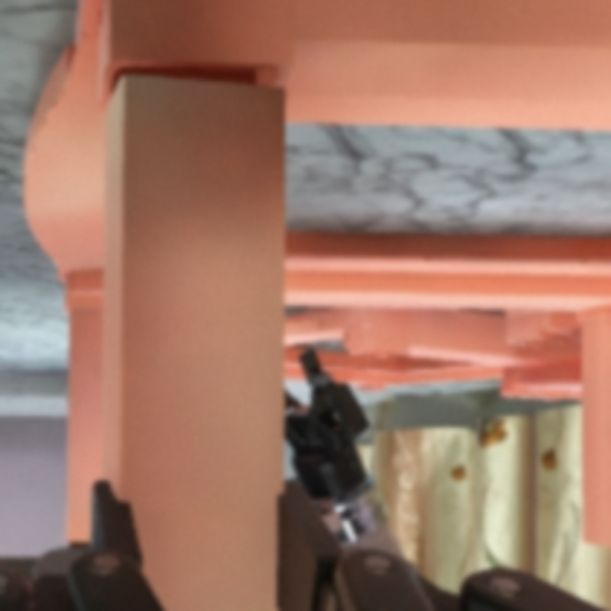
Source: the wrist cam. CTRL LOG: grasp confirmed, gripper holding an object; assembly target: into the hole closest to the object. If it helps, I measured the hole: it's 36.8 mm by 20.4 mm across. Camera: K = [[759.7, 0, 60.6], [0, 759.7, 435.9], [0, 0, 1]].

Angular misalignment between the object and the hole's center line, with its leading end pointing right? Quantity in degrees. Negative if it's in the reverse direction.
0
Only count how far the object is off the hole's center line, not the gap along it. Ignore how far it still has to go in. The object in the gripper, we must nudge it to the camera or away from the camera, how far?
Away from the camera, 4 mm.
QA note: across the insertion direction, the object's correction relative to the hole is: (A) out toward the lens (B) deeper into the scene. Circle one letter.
B
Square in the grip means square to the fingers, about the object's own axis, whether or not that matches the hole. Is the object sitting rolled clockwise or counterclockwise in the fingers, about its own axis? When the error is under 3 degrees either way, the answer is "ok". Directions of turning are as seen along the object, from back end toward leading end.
clockwise
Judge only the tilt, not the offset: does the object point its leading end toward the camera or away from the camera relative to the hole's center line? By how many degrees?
0 degrees
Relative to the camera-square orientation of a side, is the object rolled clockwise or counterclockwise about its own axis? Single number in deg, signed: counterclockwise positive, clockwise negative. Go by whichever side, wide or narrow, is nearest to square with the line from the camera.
-18
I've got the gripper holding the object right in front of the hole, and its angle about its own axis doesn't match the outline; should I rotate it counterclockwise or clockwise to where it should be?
Rotate it 7° counterclockwise.
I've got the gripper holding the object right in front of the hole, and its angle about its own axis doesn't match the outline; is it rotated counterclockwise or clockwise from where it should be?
It's rotated 7° clockwise from where it should be.
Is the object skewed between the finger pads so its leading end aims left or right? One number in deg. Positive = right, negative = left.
0
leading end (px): (192, 102)
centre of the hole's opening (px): (191, 89)
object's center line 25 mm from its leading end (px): (191, 214)
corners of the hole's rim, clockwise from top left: (114, 64), (286, 68), (259, 111), (106, 107)
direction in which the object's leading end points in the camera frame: [0.01, -1.00, 0.02]
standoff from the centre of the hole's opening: 5 mm
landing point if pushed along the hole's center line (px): (192, 80)
